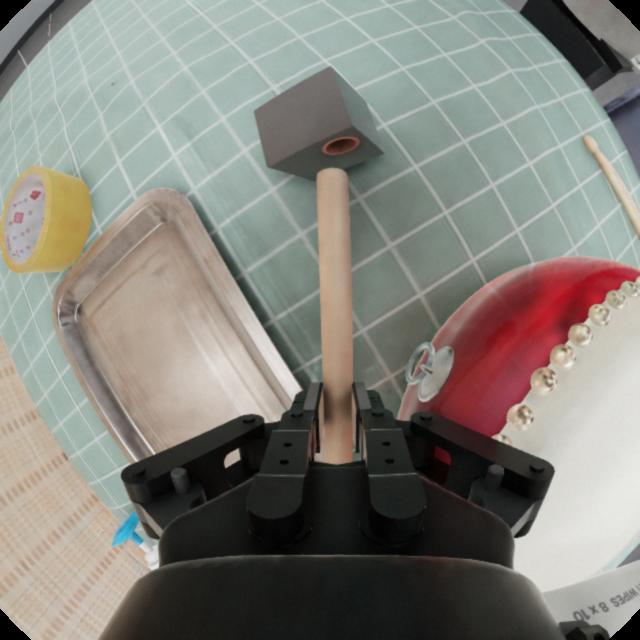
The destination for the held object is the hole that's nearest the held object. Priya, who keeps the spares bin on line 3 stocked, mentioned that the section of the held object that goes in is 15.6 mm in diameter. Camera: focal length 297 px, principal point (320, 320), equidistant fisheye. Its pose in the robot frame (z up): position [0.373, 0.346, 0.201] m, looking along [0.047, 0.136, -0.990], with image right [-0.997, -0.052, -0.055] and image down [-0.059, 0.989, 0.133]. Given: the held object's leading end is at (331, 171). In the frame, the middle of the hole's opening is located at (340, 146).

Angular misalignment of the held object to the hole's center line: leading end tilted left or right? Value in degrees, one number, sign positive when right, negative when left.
12
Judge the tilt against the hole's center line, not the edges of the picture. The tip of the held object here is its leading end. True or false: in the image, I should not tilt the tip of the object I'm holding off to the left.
False
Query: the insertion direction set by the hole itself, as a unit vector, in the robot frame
[0.29, -0.96, 0.00]
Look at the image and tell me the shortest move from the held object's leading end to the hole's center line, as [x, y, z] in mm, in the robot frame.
[-8.6, -2.6, -5.3]
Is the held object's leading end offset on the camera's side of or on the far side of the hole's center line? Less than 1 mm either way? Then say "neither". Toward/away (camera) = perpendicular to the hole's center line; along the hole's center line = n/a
camera's side
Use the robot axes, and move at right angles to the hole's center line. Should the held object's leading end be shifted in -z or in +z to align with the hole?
-z
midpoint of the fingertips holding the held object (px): (337, 404)
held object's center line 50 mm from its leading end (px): (335, 268)
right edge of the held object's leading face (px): (346, 170)
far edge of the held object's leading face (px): (333, 176)
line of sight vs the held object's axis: 69°
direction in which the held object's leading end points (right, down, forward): [-0.03, -0.99, -0.13]
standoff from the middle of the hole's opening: 15.6 mm
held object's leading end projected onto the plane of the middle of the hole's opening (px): (324, 145)
